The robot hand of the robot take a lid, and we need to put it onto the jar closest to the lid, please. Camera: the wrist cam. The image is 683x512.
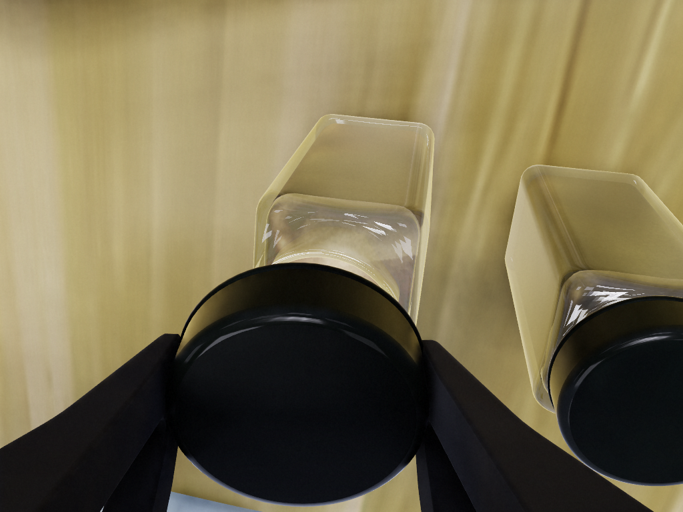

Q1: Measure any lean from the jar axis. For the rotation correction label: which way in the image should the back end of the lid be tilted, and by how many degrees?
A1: Left, 8°
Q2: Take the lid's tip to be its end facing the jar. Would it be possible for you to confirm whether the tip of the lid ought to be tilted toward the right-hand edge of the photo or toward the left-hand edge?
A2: It ought to be tilted toward the right-hand edge.
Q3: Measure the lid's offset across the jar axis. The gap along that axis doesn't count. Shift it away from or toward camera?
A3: Away
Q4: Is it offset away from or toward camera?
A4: Toward
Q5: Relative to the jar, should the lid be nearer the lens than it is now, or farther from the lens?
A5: Farther
